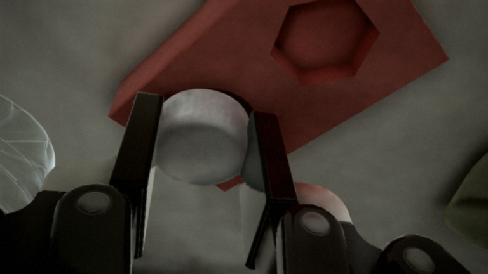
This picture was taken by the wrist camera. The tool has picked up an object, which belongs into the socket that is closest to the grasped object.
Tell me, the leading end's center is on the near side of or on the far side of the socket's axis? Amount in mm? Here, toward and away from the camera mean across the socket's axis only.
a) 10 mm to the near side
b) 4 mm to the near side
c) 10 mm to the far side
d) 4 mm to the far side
b
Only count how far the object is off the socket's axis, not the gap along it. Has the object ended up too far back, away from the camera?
No
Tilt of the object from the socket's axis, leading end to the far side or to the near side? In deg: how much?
0°
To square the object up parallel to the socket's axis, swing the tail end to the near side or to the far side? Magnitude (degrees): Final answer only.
0°
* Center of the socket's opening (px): (211, 124)
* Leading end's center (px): (203, 125)
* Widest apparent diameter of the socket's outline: 93 px
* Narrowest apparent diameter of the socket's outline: 68 px
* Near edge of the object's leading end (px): (206, 88)
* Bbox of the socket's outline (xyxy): [164, 88, 257, 156]
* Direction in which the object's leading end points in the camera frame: [0.01, -0.70, 0.72]
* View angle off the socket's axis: 43°
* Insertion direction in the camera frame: [0.00, -0.70, 0.71]
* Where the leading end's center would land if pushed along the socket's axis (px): (204, 113)
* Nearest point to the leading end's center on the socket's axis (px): (210, 136)
